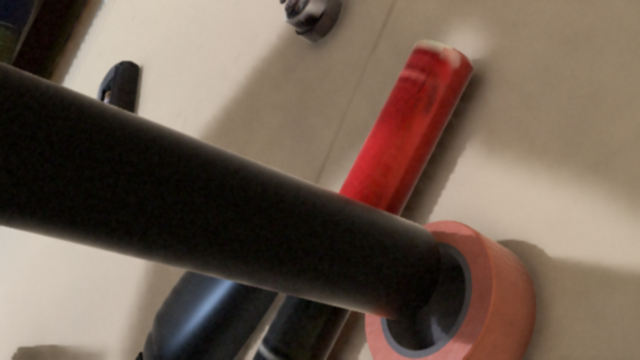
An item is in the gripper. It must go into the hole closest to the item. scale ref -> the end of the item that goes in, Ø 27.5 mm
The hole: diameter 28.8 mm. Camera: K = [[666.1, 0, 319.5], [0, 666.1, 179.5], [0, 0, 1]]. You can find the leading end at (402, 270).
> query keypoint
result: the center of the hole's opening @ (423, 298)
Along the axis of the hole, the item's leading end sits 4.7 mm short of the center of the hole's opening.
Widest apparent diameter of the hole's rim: 106 px
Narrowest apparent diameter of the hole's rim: 74 px
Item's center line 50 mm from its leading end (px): (263, 227)
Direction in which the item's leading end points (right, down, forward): [0.73, 0.29, 0.62]
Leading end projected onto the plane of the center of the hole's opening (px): (414, 276)

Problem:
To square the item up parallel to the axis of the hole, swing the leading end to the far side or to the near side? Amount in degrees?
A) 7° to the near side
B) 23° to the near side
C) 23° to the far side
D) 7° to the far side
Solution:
A

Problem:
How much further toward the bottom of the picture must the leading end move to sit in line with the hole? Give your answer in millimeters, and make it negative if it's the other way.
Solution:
4.4

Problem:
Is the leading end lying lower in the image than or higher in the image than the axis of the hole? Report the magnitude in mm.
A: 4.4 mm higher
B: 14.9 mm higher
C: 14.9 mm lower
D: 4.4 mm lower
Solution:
A

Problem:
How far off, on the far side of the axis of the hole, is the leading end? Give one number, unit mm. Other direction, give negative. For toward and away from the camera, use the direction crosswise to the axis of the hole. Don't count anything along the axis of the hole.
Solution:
7.2

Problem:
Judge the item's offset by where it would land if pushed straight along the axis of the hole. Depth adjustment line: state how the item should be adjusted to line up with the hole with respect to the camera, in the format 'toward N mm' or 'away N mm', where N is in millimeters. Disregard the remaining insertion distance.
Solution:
toward 7.2 mm

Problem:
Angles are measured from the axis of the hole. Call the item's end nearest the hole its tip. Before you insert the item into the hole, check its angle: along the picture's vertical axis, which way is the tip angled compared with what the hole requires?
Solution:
Up

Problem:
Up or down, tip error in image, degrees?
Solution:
Up 6°
